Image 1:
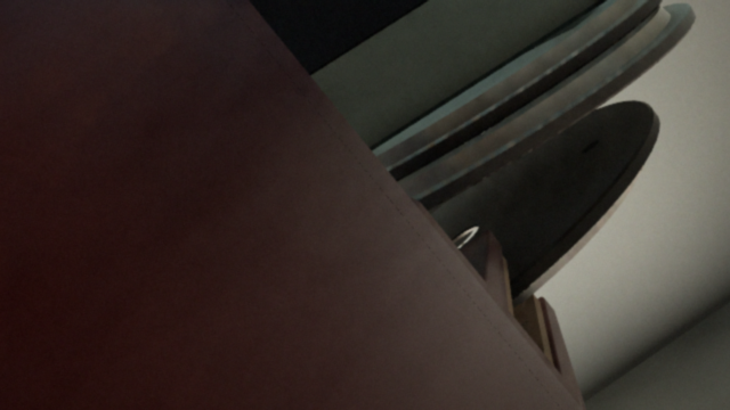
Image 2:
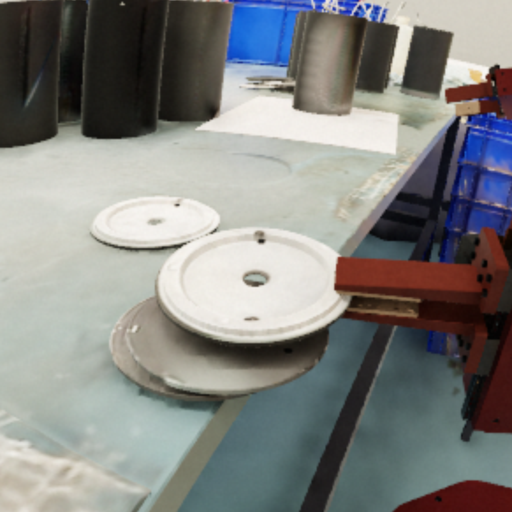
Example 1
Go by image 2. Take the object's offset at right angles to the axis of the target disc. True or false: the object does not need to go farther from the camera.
True

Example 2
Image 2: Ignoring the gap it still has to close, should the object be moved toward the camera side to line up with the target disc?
Yes

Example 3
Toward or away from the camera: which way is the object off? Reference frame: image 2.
Away from the camera

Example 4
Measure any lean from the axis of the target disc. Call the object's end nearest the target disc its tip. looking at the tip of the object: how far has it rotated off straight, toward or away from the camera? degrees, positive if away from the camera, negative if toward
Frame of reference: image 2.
+7°

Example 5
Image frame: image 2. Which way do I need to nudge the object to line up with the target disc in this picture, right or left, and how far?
Left, 12.2 mm

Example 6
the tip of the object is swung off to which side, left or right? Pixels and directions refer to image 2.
right

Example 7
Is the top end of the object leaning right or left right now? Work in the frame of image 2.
Left

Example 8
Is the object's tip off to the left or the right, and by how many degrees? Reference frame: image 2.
The right, 2°
